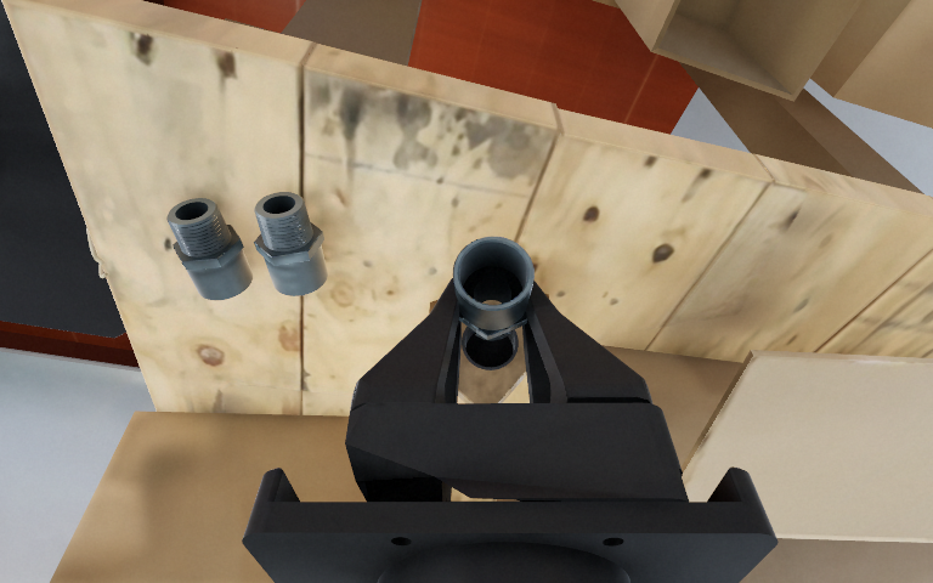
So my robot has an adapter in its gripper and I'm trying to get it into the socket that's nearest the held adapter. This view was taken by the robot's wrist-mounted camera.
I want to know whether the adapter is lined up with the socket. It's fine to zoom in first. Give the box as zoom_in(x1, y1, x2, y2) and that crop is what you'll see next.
zoom_in(440, 250, 590, 400)
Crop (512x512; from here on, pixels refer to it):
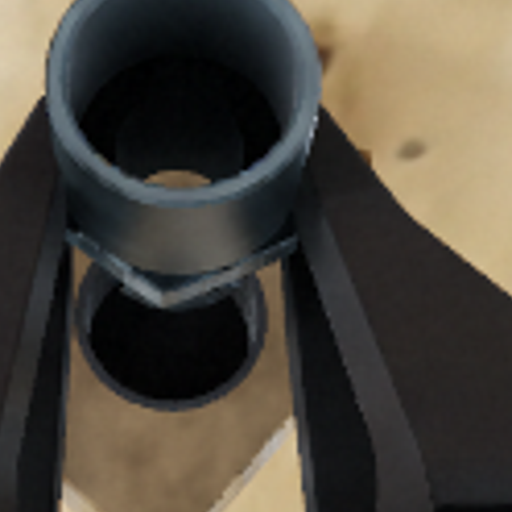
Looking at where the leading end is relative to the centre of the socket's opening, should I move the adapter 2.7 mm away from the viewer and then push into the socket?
No. That move goes the wrong way. Move the adapter 2.7 mm toward the viewer. Then slide it straight in.
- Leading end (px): [176, 224]
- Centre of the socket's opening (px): [170, 315]
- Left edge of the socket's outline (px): [84, 308]
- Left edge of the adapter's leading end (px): [87, 218]
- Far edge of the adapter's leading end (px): [182, 141]
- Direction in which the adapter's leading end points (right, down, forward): [0.03, 0.37, 0.93]
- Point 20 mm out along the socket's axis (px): [174, 270]
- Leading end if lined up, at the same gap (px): [176, 247]
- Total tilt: 1°
